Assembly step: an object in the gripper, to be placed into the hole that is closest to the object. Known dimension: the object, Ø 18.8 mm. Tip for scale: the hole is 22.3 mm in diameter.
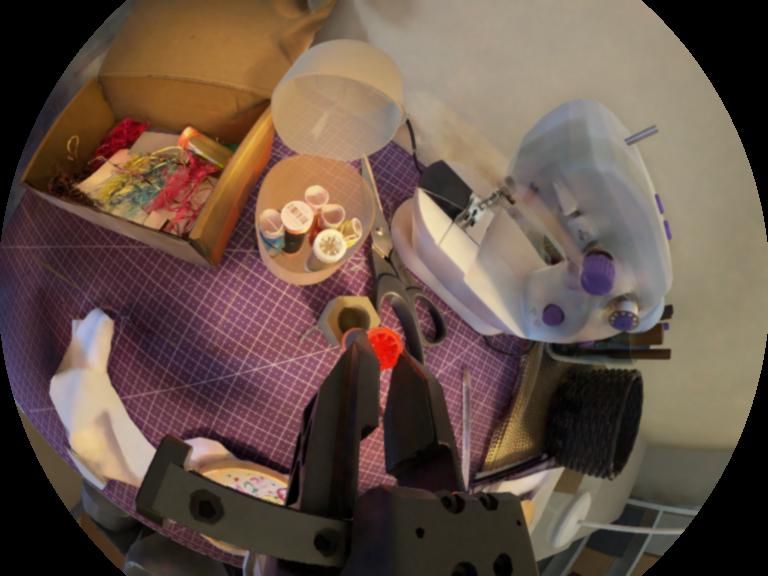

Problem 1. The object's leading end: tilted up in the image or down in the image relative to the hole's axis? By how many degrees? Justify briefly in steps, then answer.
Leading end at [356, 342]
50 mm back along its center line: [379, 347]
If it were straight, that would be at [389, 347]
The difference has a component of 0.6 px down in the image
At about 2.21 px/mm, that's 0.6 / 2.21 = 0.3 mm
Its tail end leans asin(0.3 / 50) = 0° that way
Answer: 0 degrees
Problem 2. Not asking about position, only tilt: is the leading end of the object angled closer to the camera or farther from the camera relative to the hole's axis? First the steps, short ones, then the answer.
Leading end at [356, 342]
50 mm back along its center line: [379, 347]
If it were straight, that would be at [389, 347]
The difference has a component of 10.3 px closer to the camera
At about 2.05 px/mm, that's 10.3 / 2.05 = 5.0 mm
Its tail end leans asin(5.0 / 50) = 6° that way, so its leading end points farther from the camera
Answer: farther
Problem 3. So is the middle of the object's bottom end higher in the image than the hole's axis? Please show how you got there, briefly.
Leading end at [356, 342], hole at [354, 321]
Gap along the axis ≈ 5.1 mm
Pushed straight in, it lands at [353, 342]
Its miss has a component of 21.5 px down in the image
Scale that way ≈ 1.54 px/mm
Offset = 21.5 / 1.54 = 14.0 mm
Answer: no
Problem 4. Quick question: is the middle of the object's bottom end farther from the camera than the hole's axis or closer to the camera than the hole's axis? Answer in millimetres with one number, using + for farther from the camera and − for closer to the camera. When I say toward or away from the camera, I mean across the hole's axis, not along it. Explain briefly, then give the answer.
Leading end at [356, 342], hole at [354, 321]
Gap along the axis ≈ 5.1 mm
Pushed straight in, it lands at [353, 342]
Its miss has a component of 0.5 px closer to the camera
Scale that way ≈ 1.48 px/mm
Offset = 0.5 / 1.48 = 0.3 mm
Answer: -0.3
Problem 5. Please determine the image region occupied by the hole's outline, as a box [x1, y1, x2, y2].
[337, 303, 370, 338]
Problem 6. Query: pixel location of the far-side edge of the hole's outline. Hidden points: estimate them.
[370, 321]
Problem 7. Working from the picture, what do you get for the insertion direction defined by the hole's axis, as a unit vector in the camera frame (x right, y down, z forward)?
[-0.40, 0.15, 0.90]
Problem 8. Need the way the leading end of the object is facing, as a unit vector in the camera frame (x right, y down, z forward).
[-0.30, 0.15, 0.94]
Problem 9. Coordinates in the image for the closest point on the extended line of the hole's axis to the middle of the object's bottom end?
[356, 320]
